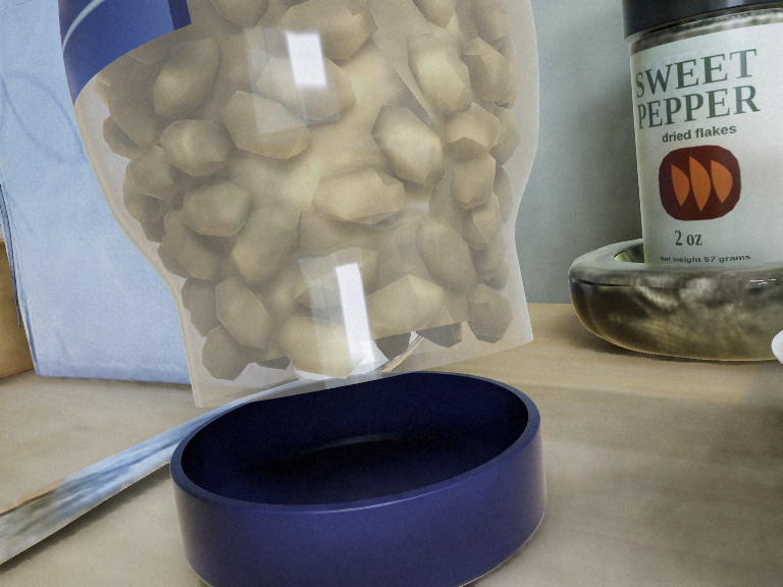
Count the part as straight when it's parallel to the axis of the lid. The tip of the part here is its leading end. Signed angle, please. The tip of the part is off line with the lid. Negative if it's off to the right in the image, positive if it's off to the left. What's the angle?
-3°
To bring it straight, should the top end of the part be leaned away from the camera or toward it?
Lean it 14 degrees toward the camera.
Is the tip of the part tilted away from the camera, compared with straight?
No
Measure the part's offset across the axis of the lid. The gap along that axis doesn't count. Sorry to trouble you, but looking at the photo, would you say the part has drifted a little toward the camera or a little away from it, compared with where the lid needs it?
away
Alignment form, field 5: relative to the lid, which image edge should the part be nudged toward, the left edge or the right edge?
Left edge
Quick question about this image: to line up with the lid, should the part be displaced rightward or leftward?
It should be displaced leftward.
